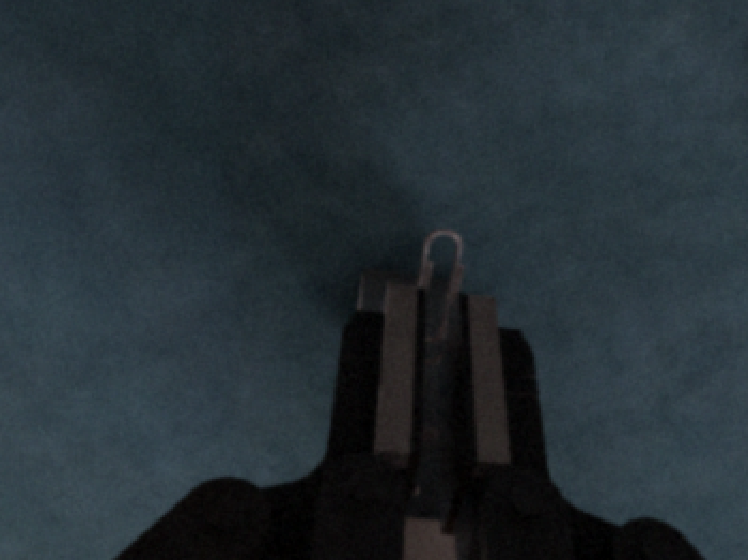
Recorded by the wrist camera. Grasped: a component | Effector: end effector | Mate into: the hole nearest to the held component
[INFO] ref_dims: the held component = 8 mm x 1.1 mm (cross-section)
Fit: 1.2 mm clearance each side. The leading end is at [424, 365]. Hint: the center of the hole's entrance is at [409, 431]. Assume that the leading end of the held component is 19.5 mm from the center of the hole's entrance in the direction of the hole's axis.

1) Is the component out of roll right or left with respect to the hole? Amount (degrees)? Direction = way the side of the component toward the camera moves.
Right, 1°

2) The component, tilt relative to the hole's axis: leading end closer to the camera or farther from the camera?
Closer

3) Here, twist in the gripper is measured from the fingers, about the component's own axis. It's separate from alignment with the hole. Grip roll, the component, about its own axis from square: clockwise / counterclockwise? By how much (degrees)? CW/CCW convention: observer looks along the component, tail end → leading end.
Counterclockwise, 1°

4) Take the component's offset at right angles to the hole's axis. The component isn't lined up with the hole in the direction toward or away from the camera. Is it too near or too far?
Too near

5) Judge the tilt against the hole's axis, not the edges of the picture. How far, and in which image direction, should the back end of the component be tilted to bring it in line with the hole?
2° to the right

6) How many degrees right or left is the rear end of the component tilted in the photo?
2° left.

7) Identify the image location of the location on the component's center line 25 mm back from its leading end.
[445, 246]

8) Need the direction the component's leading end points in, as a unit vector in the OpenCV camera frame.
[-0.15, 0.90, 0.42]

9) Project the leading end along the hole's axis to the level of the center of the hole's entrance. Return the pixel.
[408, 438]
